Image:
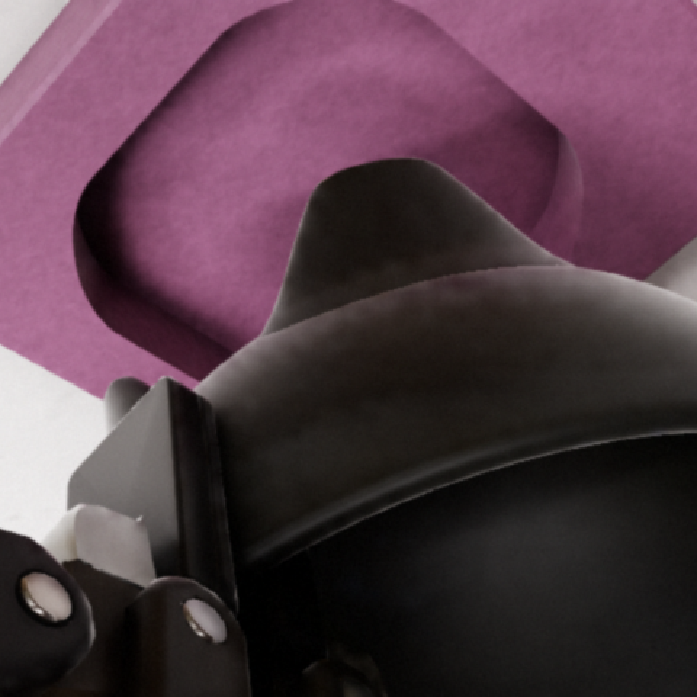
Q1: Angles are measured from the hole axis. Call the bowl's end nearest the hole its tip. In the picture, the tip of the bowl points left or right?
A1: left
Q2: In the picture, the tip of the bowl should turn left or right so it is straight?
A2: right
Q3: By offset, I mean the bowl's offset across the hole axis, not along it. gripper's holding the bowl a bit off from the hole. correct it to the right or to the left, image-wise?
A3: to the left
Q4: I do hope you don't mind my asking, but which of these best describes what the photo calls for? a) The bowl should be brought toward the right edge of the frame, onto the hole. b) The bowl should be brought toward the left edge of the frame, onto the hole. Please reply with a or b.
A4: b
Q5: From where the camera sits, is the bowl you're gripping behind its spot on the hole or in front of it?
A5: Behind
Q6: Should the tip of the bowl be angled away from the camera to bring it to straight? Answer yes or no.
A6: yes
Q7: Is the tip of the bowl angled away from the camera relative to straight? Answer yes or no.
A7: no
